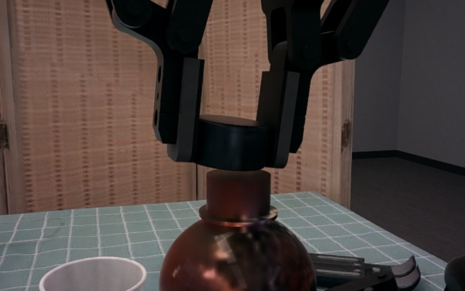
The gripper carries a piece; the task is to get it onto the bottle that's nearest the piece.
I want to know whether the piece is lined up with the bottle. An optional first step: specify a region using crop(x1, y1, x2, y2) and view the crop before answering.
crop(130, 80, 290, 240)
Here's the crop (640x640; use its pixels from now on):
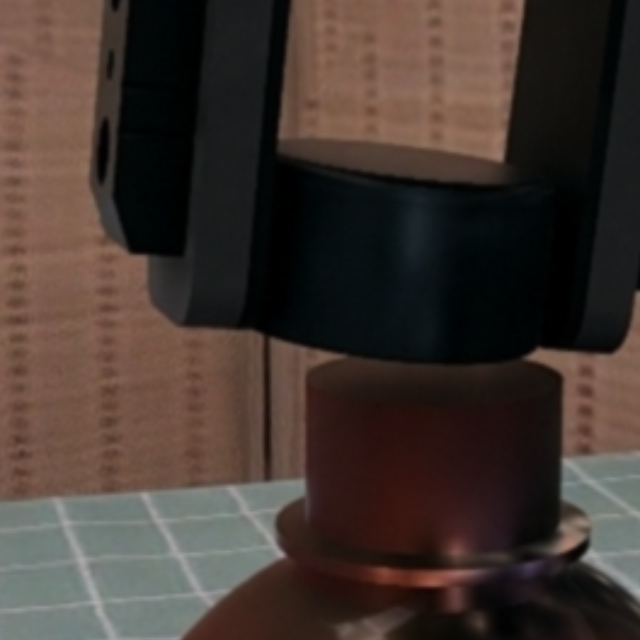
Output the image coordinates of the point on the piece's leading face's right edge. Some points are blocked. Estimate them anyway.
(538, 345)
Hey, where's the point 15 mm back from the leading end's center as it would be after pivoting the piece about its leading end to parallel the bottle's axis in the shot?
(383, 174)
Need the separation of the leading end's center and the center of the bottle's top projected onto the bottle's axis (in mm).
4.4 mm
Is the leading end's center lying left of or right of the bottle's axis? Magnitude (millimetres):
left, 5.1 mm
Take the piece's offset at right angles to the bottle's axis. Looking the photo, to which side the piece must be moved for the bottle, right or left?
Right
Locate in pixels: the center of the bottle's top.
(434, 375)
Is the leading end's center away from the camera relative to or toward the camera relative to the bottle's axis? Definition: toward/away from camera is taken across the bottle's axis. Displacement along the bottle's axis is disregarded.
away
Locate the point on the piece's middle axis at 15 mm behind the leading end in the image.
(401, 175)
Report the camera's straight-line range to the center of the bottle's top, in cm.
18.4 cm
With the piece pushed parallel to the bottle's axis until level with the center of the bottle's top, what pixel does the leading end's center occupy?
(382, 370)
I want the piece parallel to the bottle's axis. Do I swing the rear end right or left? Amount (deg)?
left, 6°
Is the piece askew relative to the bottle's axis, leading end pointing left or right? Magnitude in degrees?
left, 6°
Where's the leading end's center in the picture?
(382, 326)
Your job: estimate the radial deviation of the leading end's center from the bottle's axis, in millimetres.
5.5 mm
